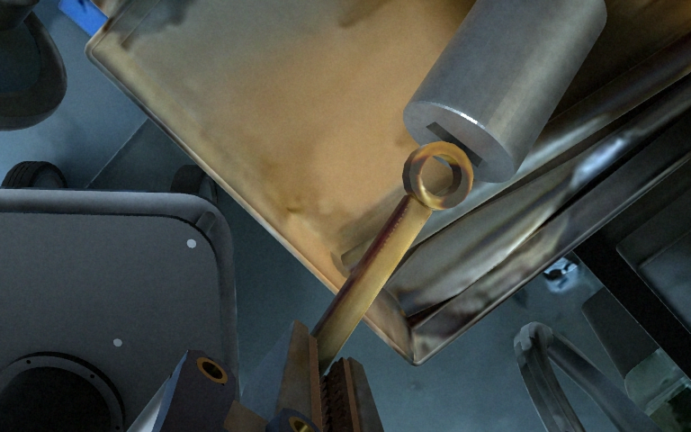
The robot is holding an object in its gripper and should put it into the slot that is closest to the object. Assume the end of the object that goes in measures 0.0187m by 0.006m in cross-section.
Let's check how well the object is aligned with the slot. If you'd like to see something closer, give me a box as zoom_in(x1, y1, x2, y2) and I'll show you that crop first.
zoom_in(220, 70, 550, 400)
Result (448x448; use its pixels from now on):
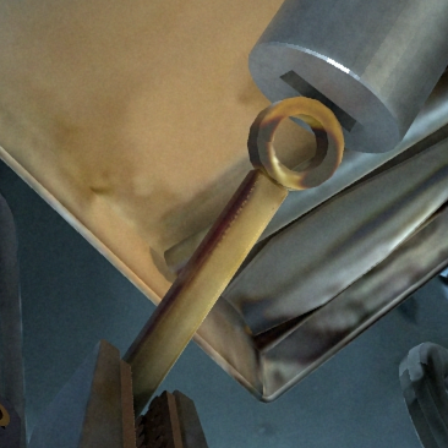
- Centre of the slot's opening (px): (321, 101)
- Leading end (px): (319, 107)
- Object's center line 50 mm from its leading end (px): (185, 308)
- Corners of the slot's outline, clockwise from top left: (278, 77), (291, 69), (365, 127), (349, 132)
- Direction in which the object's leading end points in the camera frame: [0.56, -0.81, 0.15]
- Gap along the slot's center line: 0.11 cm
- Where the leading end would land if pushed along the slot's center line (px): (322, 103)

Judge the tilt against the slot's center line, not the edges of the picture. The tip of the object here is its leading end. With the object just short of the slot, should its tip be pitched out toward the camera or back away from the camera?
Back away from the camera

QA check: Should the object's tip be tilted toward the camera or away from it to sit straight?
The tip should be tilted 5° away from the camera.

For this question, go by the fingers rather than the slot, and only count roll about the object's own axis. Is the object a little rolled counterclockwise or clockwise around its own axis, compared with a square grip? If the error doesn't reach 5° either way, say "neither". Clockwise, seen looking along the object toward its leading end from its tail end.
neither

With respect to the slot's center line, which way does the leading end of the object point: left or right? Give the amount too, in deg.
Right, 1°

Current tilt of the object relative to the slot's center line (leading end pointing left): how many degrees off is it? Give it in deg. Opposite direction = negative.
-1

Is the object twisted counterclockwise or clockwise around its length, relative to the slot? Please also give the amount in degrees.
Clockwise, 1°
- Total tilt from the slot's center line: 5°
